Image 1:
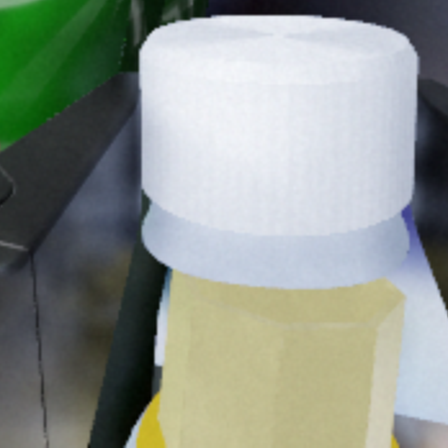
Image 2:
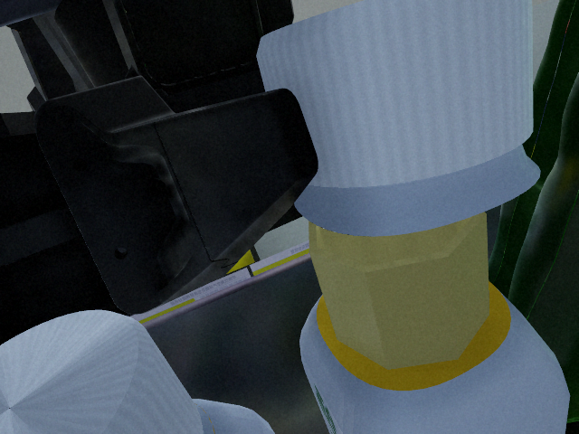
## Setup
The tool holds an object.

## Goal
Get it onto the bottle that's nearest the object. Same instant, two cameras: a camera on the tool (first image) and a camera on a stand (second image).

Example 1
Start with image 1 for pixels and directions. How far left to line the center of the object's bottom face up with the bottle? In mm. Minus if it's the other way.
-2.5

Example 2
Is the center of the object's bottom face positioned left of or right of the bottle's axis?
left

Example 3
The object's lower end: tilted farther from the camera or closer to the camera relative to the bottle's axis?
farther

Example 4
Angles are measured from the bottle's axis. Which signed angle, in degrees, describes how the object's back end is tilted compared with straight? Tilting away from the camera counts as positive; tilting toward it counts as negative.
-7°

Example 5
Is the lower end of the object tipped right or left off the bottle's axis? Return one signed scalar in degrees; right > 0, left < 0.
+4

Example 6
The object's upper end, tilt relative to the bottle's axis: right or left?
left

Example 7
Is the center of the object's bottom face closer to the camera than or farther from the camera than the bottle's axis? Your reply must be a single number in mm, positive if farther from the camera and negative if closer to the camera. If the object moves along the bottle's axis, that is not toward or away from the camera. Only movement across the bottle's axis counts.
+2.5
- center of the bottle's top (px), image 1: [286, 277]
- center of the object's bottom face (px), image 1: [274, 221]
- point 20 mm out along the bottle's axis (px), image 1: [301, 131]
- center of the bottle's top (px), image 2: [387, 214]
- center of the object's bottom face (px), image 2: [402, 181]
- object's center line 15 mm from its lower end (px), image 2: [389, 88]
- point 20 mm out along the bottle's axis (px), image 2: [368, 105]
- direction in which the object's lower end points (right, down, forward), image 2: [0.24, 0.90, 0.37]
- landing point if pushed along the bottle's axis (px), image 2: [407, 214]
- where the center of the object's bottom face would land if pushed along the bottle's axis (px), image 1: [269, 267]
